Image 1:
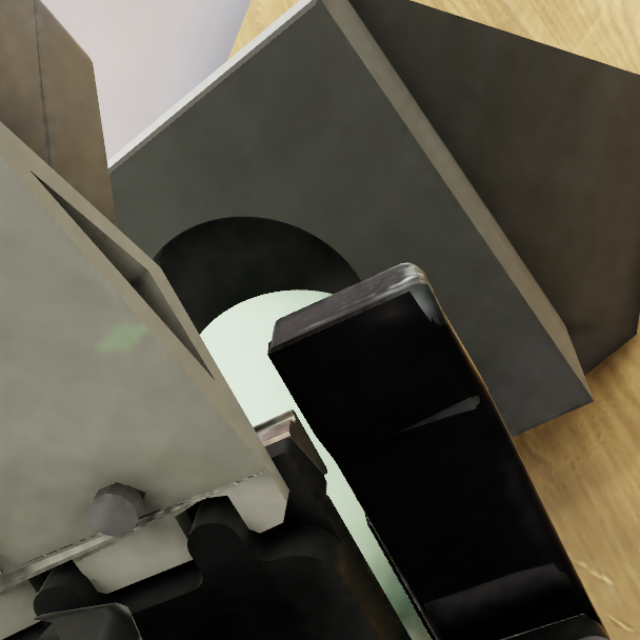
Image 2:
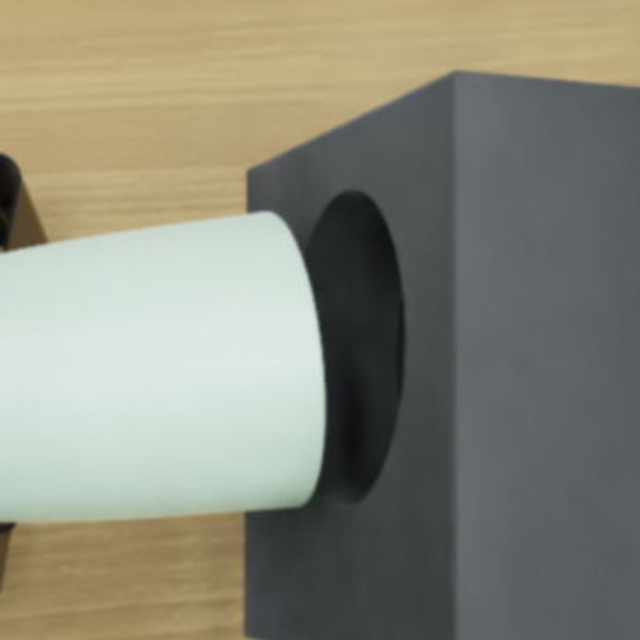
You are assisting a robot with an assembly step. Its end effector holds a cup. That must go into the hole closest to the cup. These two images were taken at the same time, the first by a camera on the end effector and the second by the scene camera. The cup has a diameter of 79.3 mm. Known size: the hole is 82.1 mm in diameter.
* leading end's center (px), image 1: [297, 392]
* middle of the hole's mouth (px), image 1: [253, 329]
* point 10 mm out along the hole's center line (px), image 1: [248, 345]
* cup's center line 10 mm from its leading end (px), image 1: [298, 410]
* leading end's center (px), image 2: [282, 358]
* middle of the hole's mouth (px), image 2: [344, 347]
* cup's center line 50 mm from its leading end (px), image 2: [90, 379]
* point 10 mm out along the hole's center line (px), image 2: [306, 346]
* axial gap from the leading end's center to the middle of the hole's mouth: 8.2 mm
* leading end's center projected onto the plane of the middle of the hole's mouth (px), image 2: [311, 359]
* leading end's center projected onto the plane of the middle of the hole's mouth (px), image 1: [300, 379]
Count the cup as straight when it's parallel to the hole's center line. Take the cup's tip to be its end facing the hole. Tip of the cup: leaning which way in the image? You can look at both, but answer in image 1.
Left
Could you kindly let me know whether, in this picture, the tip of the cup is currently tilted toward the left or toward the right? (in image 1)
The tip is tilted toward the left.
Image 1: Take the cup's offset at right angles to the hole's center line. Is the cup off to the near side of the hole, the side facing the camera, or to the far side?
far
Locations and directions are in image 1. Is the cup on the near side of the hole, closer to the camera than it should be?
No
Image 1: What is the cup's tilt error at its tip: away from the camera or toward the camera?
The tip is off by 3° away from the camera.
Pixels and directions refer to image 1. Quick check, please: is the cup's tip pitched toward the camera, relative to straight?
No
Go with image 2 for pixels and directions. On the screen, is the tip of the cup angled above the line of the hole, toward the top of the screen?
Yes
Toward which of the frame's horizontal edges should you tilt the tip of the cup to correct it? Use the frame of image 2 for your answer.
Toward the bottom edge
